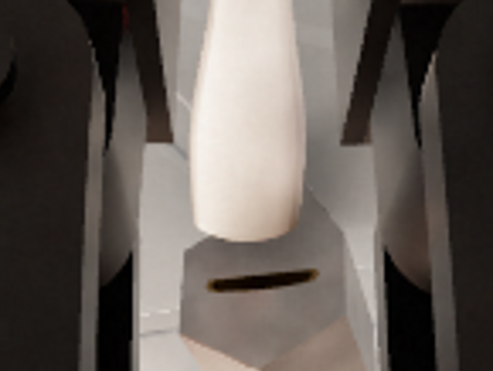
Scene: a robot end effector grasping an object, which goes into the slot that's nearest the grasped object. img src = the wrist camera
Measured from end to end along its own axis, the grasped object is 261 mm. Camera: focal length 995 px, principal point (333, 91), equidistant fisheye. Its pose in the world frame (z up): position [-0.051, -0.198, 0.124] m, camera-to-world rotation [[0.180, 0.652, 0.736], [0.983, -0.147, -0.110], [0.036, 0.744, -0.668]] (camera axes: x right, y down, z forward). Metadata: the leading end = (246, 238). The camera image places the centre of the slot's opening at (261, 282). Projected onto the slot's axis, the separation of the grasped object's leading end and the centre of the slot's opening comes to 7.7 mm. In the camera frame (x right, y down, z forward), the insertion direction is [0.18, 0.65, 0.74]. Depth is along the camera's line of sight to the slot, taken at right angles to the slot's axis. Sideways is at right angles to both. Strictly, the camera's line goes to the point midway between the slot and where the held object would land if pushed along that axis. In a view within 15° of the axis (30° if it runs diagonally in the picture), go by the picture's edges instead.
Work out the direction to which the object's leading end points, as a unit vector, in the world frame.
[0.96, -0.24, -0.15]
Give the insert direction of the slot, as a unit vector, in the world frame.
[1.00, 0.00, 0.00]
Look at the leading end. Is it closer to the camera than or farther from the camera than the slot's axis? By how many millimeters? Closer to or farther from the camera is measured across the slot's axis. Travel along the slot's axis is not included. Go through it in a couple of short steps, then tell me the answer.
Leading end at (246, 238), slot at (261, 282)
Gap along the axis ≈ 7.7 mm
Pushed straight in, it lands at (258, 262)
Its miss has a component of 19.5 px farther from the camera
Scale that way ≈ 4.87 px/mm
Offset = 19.5 / 4.87 = 4.0 mm
Answer: Farther, 4.0 mm
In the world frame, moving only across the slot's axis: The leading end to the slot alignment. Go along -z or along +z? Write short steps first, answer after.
Move right ≈ -0.9 mm, along [0.00, 0.93, -0.37]
Move farther from the camera ≈ -4.0 mm, along [0.00, -0.37, -0.93]
z: -0.9 × -0.37 + -4.0 × -0.93 = 4.1 mm
Answer: +z
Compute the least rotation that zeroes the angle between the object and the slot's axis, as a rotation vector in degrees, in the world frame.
[0, -9, 14]
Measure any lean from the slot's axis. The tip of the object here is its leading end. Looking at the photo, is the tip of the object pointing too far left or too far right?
It's pointing too far left.
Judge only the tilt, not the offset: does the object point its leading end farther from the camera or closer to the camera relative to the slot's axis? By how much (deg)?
Farther, 14 degrees
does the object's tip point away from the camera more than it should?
yes
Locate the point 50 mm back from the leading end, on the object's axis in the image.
(243, 64)
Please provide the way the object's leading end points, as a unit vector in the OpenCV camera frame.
[-0.07, 0.55, 0.84]
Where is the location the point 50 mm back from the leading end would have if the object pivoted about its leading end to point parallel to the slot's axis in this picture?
(151, 24)
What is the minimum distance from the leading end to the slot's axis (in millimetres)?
4.1 mm
